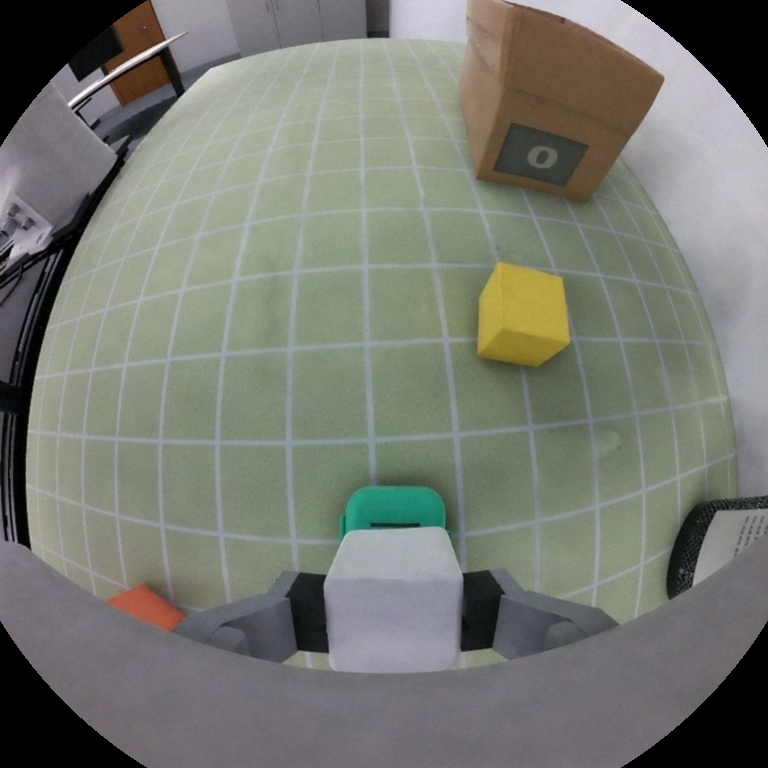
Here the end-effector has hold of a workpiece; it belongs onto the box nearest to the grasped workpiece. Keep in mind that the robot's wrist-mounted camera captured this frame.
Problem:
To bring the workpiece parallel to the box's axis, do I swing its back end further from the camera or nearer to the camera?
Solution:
nearer
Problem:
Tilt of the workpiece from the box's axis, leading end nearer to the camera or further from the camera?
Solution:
nearer
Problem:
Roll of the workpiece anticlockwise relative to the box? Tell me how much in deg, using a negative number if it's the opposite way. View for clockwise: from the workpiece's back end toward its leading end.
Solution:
2
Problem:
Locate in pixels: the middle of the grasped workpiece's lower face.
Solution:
[396, 573]
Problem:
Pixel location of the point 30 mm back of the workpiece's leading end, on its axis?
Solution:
[399, 622]
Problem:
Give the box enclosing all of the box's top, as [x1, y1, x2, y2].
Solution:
[349, 498, 441, 605]
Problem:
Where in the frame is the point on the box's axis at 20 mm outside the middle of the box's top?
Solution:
[397, 571]
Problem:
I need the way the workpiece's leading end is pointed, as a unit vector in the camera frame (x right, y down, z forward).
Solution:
[0.01, 0.17, 0.99]
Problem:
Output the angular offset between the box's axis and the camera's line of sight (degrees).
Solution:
17°
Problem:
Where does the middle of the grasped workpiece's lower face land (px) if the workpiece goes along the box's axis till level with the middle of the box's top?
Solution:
[394, 555]
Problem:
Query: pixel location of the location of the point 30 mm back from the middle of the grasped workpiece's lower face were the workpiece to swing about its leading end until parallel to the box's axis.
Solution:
[400, 613]
